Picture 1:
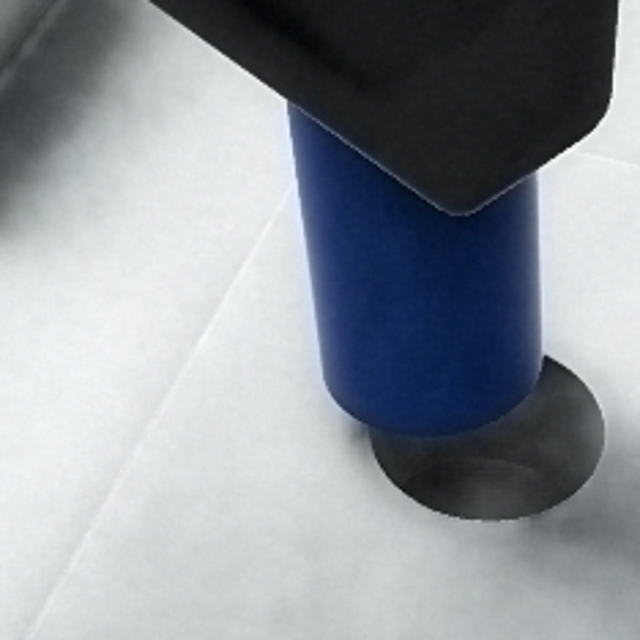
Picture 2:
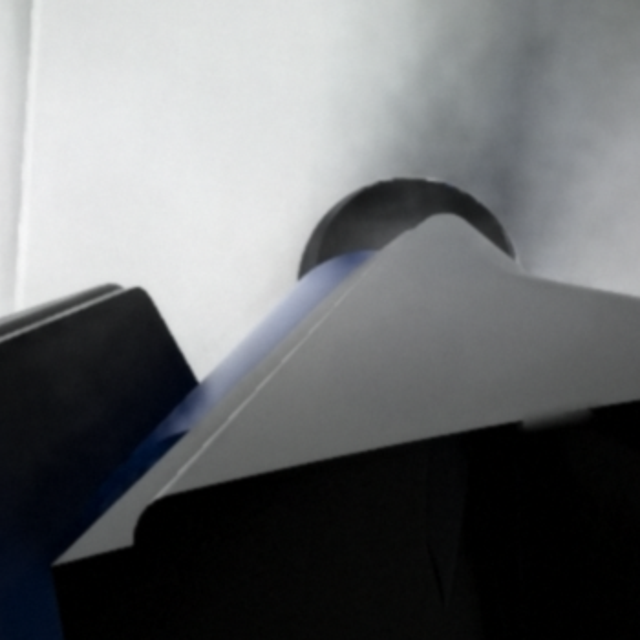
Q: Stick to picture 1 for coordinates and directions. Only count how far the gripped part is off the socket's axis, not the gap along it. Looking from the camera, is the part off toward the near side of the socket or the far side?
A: Far side
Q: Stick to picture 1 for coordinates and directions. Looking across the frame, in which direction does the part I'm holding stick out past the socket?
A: To the left.
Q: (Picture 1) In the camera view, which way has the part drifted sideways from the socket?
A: To the left
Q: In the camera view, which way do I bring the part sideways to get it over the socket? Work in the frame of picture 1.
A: To the right
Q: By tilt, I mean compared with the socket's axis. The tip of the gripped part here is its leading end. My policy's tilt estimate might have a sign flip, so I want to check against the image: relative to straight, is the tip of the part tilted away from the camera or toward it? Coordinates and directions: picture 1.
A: The tip is tilted toward the camera.
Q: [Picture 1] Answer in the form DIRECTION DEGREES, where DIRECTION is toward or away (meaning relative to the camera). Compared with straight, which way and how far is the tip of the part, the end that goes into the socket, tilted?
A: toward 4.0
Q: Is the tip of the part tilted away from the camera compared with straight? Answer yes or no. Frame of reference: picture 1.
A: no
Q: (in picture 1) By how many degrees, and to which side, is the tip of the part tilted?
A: 3.8° to the right
